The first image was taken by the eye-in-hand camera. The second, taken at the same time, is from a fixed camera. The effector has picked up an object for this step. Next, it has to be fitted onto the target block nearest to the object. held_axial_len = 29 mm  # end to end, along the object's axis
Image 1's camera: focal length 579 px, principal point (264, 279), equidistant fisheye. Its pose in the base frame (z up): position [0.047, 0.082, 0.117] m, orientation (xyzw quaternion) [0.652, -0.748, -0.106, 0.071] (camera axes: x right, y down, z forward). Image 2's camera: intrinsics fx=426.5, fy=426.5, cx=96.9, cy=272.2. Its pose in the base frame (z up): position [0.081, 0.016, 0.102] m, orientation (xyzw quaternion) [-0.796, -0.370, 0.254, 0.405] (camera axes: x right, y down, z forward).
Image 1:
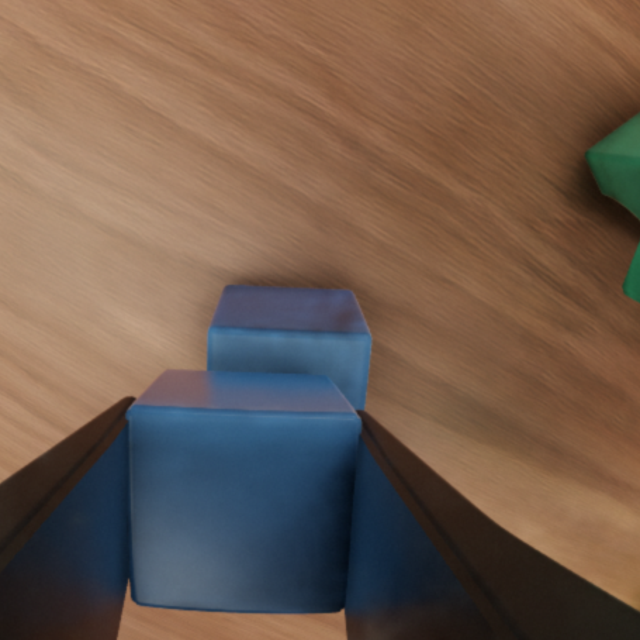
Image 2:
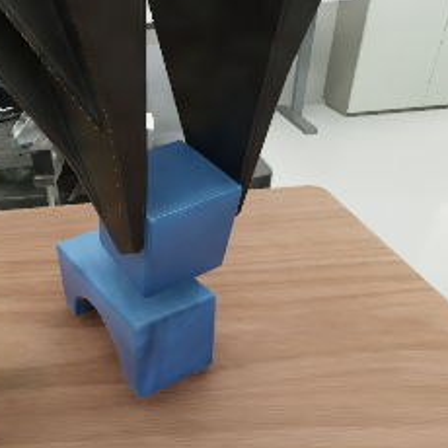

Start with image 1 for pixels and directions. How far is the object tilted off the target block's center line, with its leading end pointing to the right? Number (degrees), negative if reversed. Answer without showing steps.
-2.2
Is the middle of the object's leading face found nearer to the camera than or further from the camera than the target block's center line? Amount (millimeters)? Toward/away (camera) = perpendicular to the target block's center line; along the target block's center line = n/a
Nearer, 9.8 mm
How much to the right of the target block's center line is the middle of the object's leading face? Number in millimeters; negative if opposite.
-7.1
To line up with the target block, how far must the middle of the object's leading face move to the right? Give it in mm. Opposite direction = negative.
7.1
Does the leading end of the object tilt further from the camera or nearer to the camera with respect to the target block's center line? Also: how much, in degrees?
Further, 14.5°
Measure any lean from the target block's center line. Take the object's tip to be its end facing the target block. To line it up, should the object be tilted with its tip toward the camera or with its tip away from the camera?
Tilt it 14.5° with its tip toward the camera.
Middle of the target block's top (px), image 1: (281, 480)
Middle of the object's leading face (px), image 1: (243, 452)
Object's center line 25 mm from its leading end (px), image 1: (240, 508)
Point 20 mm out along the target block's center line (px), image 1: (280, 549)
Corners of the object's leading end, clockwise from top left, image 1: (160, 367), (331, 373), (322, 528), (160, 522)
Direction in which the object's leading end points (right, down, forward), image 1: [-0.02, 0.00, 1.00]
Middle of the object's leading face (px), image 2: (159, 253)
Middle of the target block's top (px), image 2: (125, 264)
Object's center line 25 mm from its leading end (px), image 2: (166, 188)
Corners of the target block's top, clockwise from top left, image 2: (53, 242), (119, 220), (218, 293), (134, 329)
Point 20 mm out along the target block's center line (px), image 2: (121, 210)
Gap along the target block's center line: 6.4 mm
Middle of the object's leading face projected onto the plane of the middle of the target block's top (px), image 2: (159, 271)
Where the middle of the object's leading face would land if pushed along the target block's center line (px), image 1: (245, 433)
